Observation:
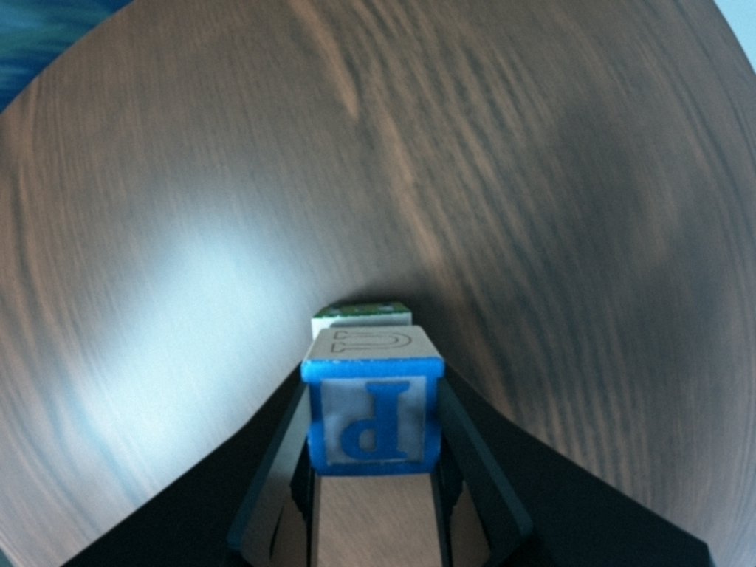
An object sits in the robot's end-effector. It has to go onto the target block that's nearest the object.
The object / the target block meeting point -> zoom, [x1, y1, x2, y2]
[250, 290, 470, 510]
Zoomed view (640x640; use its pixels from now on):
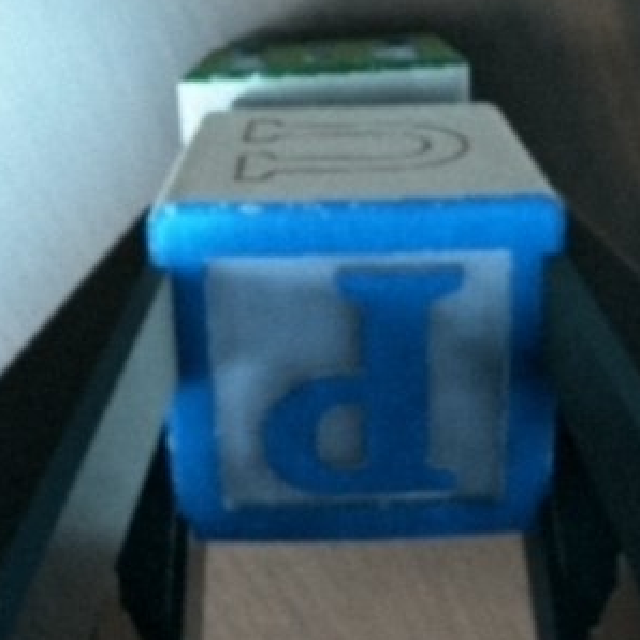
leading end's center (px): [351, 247]
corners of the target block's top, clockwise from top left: [176, 75], [467, 56], [480, 333], [204, 352]
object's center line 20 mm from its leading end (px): [357, 331]
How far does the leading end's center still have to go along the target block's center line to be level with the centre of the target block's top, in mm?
Unclear when looking along the axis: probably 0 to 8 mm. A side view would help.
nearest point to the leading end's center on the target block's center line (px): [332, 217]
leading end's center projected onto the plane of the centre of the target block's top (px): [351, 240]
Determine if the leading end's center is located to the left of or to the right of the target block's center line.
right
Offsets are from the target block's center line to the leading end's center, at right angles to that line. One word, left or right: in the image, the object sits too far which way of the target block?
right
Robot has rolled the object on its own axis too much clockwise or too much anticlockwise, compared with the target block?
clockwise
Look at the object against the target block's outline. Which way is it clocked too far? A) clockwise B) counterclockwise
A
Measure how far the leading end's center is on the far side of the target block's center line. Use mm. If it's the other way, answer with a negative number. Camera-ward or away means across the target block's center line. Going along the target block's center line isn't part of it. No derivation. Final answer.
3.4
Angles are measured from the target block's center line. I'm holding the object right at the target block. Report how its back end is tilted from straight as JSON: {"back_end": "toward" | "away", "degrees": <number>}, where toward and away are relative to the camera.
{"back_end": "away", "degrees": 4.5}
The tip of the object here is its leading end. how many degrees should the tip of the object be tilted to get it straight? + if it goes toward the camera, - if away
-4.5°
